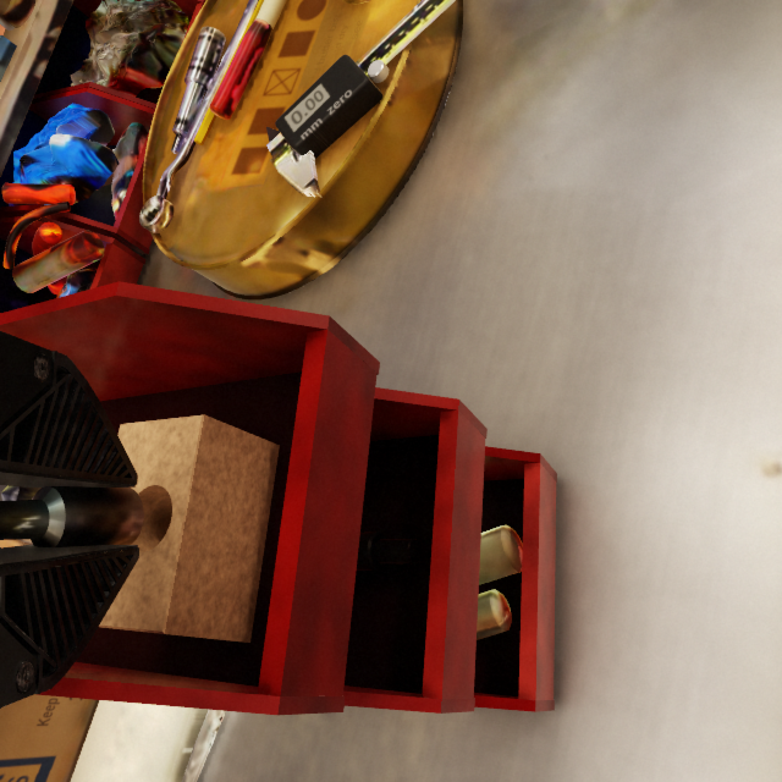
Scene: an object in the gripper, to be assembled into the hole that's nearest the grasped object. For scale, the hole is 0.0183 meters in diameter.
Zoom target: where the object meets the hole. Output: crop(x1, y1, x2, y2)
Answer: crop(0, 360, 290, 650)
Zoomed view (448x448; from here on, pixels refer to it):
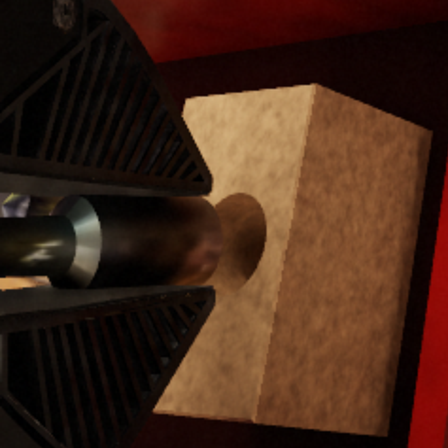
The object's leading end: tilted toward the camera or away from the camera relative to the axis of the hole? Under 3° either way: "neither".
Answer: neither
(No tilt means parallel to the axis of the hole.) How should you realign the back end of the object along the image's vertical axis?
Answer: Tilt it up
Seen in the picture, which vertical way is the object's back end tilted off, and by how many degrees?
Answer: Down, 13°
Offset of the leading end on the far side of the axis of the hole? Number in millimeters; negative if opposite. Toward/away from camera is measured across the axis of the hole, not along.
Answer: -6.1
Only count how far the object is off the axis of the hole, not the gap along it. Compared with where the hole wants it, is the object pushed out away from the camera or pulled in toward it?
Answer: Pulled in
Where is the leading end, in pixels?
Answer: (192, 241)
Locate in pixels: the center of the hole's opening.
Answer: (229, 244)
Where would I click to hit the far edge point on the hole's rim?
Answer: (197, 236)
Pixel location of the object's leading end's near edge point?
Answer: (222, 248)
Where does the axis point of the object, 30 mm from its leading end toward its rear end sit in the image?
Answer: (18, 246)
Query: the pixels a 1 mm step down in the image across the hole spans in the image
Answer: 5.9
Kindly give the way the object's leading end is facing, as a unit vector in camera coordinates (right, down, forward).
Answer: [0.56, 0.10, 0.82]
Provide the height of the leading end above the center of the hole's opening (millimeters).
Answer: 12.3 mm
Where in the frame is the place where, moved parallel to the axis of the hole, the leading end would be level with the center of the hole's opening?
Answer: (250, 255)
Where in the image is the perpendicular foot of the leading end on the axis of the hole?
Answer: (171, 230)
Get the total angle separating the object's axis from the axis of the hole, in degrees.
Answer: 13°
